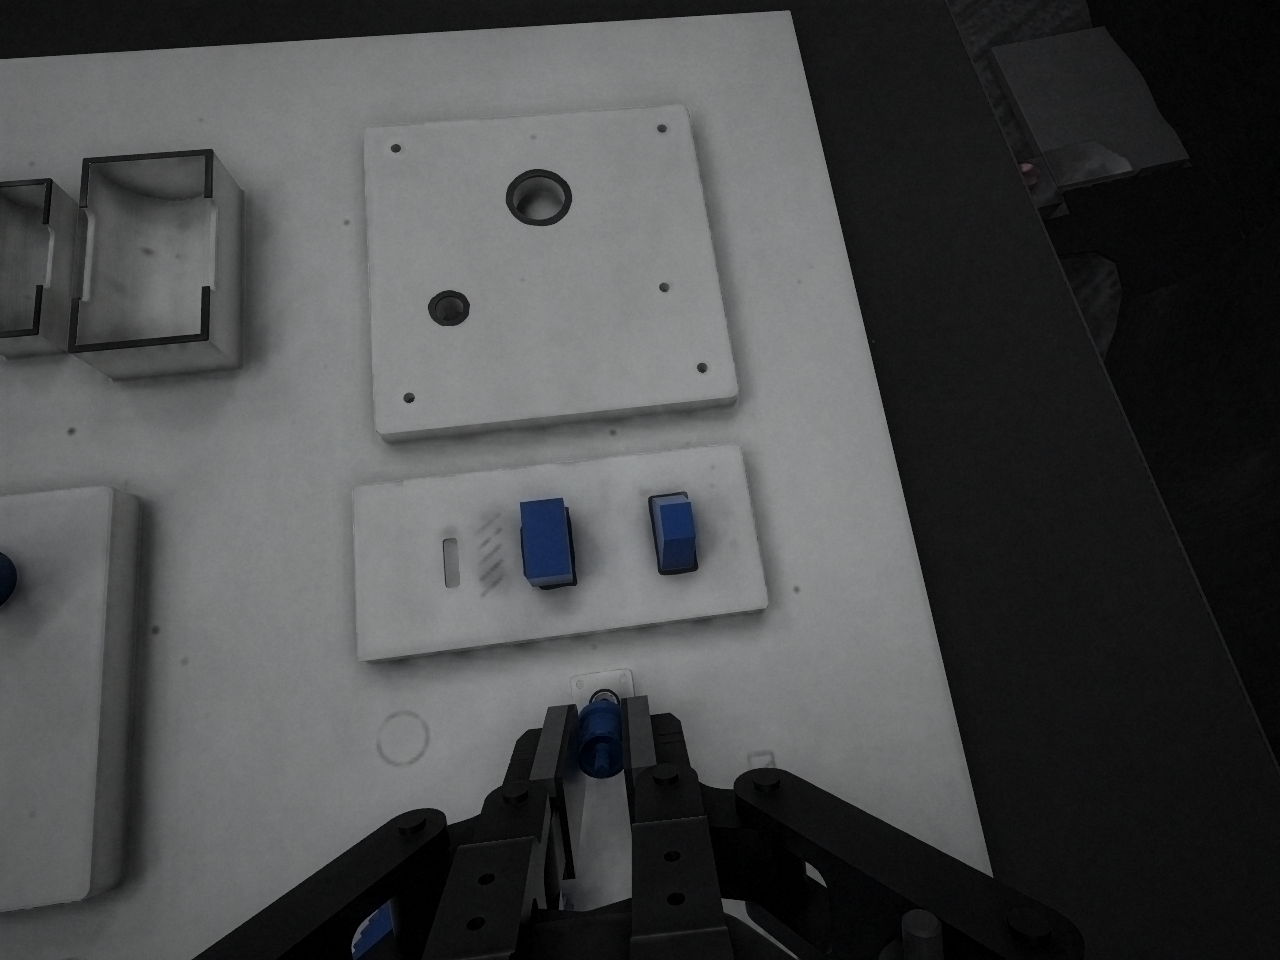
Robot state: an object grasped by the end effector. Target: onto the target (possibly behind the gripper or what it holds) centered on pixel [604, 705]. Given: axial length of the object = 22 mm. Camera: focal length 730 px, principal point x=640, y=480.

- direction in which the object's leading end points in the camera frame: [-0.04, -0.18, 0.98]
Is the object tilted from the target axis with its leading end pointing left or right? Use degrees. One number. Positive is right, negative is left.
0
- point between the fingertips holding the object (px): x=602, y=751
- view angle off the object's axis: 29°
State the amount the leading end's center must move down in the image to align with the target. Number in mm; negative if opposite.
-4
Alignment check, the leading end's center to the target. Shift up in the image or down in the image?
up
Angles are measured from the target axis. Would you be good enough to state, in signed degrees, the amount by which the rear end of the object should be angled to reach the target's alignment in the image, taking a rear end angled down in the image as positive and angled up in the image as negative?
-26°
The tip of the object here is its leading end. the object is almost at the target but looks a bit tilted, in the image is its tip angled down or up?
its tip is angled up.
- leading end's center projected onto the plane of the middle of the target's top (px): x=602, y=723
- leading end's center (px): x=602, y=724
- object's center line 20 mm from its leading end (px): x=601, y=768
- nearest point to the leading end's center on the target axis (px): x=604, y=705
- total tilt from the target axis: 26°
